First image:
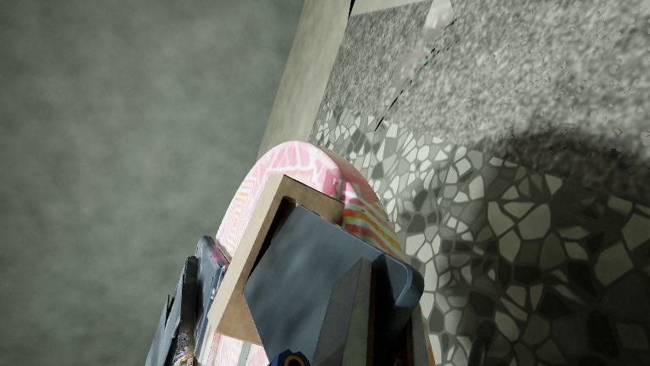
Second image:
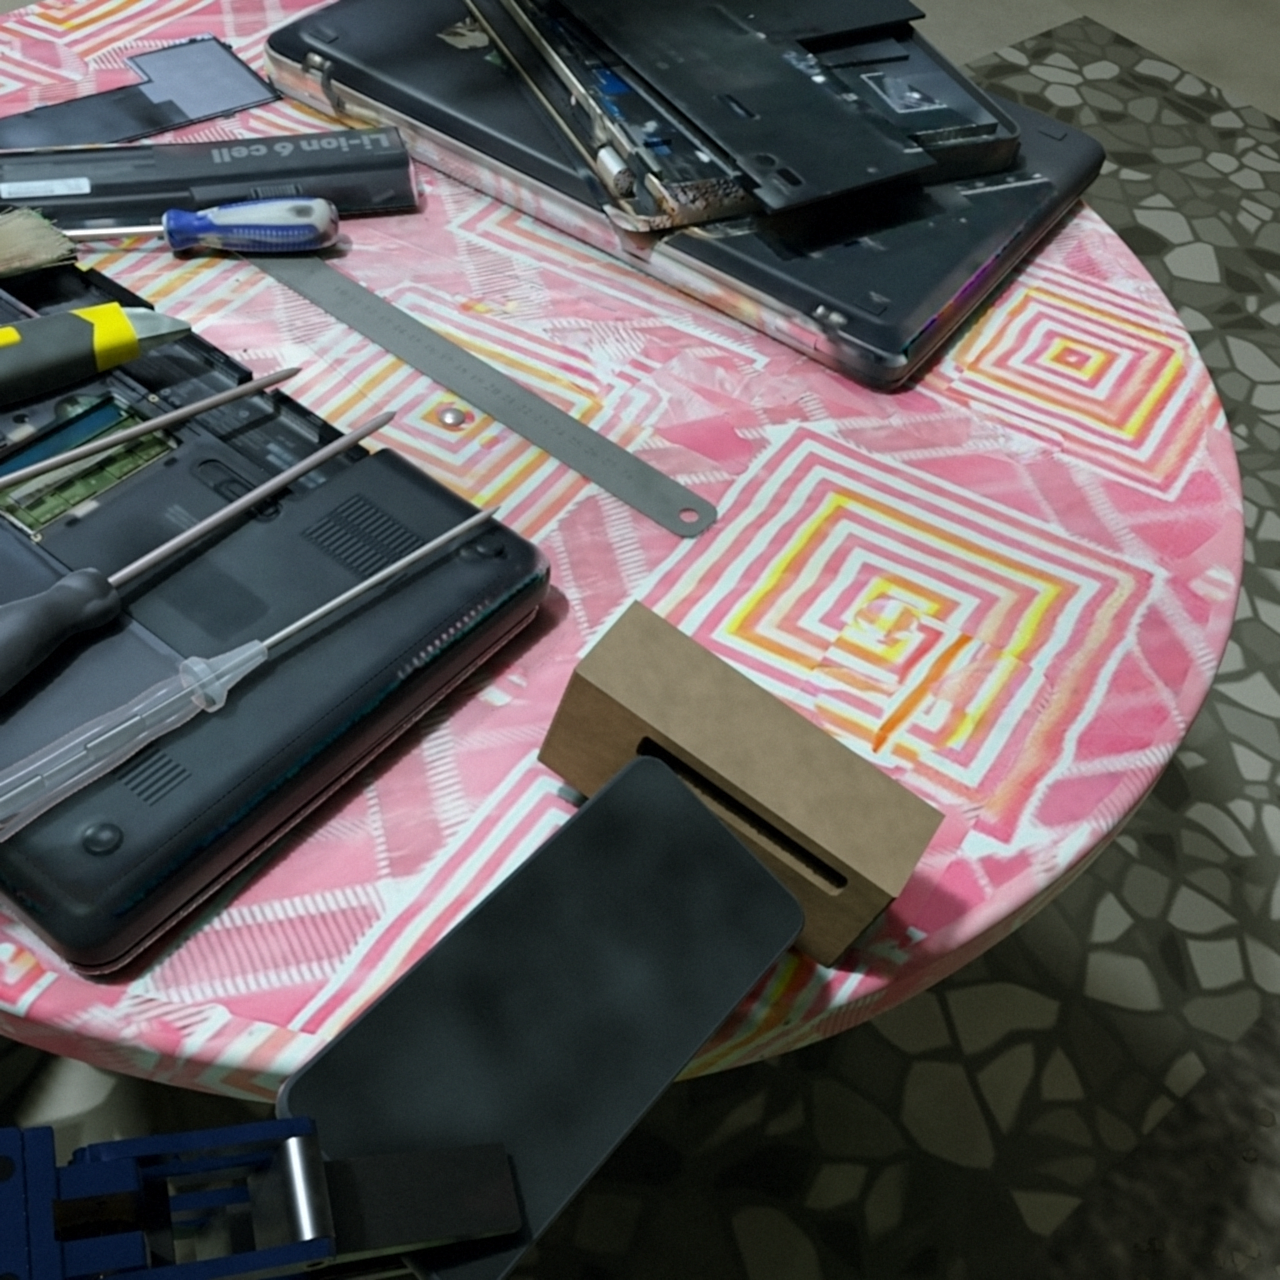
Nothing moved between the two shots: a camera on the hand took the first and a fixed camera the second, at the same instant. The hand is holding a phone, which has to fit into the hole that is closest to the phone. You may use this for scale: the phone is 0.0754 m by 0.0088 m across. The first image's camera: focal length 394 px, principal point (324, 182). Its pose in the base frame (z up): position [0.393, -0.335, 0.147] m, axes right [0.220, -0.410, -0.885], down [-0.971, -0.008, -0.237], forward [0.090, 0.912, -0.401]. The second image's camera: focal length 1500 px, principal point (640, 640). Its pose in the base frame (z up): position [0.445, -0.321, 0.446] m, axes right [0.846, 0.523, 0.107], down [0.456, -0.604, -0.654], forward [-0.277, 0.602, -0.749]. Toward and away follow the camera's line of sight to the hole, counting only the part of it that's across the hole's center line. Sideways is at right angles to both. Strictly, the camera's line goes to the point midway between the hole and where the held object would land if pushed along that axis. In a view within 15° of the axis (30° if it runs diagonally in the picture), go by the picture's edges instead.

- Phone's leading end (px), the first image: (273, 248)
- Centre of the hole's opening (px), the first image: (270, 246)
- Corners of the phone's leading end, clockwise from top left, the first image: (294, 206), (303, 212), (252, 290), (243, 285)
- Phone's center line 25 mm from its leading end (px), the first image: (281, 258)
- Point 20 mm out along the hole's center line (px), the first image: (278, 251)
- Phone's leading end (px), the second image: (727, 833)
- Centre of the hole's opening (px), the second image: (739, 816)
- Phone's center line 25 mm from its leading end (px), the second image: (680, 881)
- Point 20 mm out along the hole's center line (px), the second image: (708, 859)
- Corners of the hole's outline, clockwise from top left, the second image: (644, 733), (851, 880), (835, 898), (633, 754)
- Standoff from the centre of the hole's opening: 8.3 mm
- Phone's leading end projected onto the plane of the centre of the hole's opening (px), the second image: (739, 816)
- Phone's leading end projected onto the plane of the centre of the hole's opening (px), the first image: (270, 246)
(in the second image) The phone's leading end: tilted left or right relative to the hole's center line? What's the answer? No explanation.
Right
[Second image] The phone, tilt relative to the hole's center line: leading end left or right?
Right
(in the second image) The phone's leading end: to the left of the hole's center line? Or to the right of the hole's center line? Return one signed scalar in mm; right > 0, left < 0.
0.0
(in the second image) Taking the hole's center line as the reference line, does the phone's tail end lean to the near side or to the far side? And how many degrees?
2.1° to the near side
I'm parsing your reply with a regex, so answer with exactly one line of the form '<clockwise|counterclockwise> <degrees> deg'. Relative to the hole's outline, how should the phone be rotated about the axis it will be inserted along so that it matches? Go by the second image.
counterclockwise 8.1 deg
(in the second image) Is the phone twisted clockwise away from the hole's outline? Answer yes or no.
Yes
